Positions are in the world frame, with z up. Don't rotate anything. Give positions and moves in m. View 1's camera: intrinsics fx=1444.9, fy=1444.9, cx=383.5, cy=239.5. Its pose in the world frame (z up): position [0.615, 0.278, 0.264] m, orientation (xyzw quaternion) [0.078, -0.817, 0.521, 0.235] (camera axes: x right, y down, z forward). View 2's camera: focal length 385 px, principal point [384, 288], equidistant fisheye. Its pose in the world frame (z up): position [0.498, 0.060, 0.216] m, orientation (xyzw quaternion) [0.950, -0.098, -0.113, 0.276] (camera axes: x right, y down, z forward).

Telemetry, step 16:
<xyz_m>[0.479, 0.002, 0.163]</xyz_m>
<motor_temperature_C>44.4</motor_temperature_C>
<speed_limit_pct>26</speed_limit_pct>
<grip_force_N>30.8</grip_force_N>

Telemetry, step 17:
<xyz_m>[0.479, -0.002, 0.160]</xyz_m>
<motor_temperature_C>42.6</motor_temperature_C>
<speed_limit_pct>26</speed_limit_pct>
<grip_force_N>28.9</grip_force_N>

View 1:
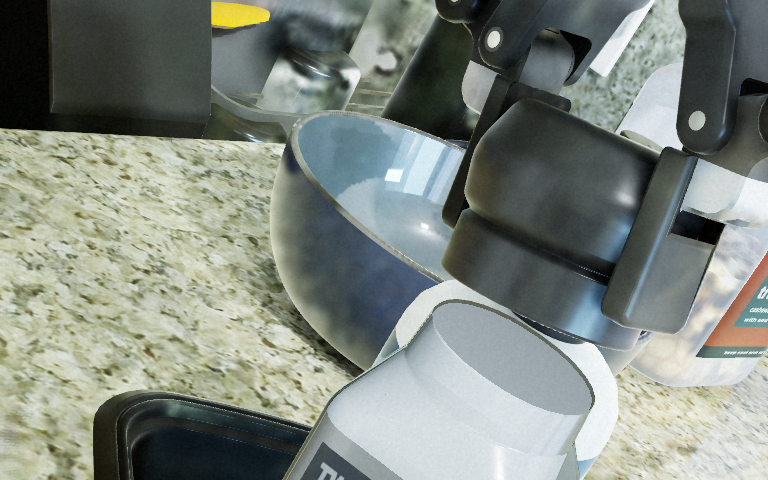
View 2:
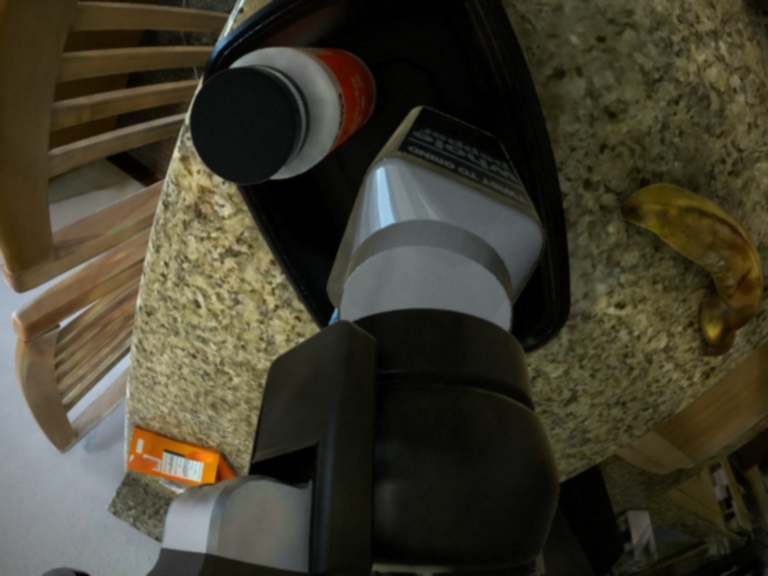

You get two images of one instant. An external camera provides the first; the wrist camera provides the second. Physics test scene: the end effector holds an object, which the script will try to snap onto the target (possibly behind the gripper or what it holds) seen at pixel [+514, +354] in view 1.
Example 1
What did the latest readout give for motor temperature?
42.6 C

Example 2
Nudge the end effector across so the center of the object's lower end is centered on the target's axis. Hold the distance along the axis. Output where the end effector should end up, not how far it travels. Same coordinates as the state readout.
[0.480, 0.004, 0.160]
